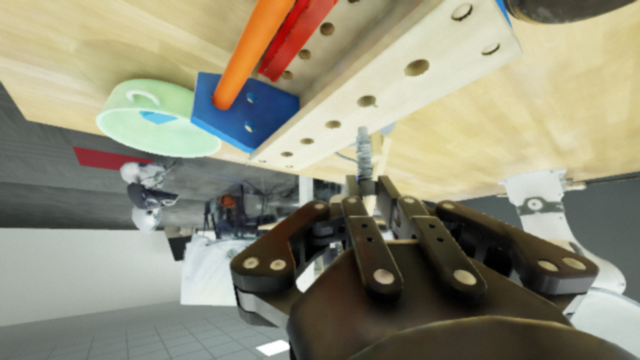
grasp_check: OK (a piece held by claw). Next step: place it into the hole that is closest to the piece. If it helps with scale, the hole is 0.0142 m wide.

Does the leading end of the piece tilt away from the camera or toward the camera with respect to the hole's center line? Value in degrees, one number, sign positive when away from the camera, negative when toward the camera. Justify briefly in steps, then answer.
If it were straight, the piece would be seen about 62° from end-on
It's seen about 71° from end-on
Its rear end leans 71 - 62 = 9° away from the camera, so its leading end points toward the camera
Answer: -9
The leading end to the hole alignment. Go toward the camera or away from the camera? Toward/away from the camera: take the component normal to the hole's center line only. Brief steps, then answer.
Leading end at (362, 127), hole at (366, 101)
Gap along the axis ≈ 18.5 mm
Pushed straight in, it lands at (360, 106)
Its miss has a component of 3.3 px away from the camera
Scale that way ≈ 0.76 px/mm
Offset = 3.3 / 0.76 = 4.3 mm
Answer: toward
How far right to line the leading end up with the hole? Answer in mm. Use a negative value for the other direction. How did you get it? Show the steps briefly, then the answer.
Leading end at (362, 127), hole at (366, 101)
Gap along the axis ≈ 18.5 mm
Pushed straight in, it lands at (360, 106)
Its miss has a component of 6.4 px left
Scale that way ≈ 1.35 px/mm
Offset = 6.4 / 1.35 = 4.7 mm
Answer: 4.7
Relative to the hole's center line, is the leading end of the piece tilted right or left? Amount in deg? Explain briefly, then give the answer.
Leading end at (362, 127)
50 mm back along its center line: (365, 194)
If it were straight, that would be at (369, 192)
The difference has a component of 3.4 px left
At about 1.45 px/mm, that's 3.4 / 1.45 = 2.3 mm
Its rear end leans asin(2.3 / 50) = 3° that way, so its leading end points right
Answer: right, 3°
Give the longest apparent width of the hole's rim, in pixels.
20 px
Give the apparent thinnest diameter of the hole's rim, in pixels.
11 px
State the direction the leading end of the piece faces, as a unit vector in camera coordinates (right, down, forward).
[-0.03, -0.99, 0.12]
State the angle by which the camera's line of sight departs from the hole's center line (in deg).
56°
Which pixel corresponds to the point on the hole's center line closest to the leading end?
(368, 123)
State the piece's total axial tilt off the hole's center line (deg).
9°
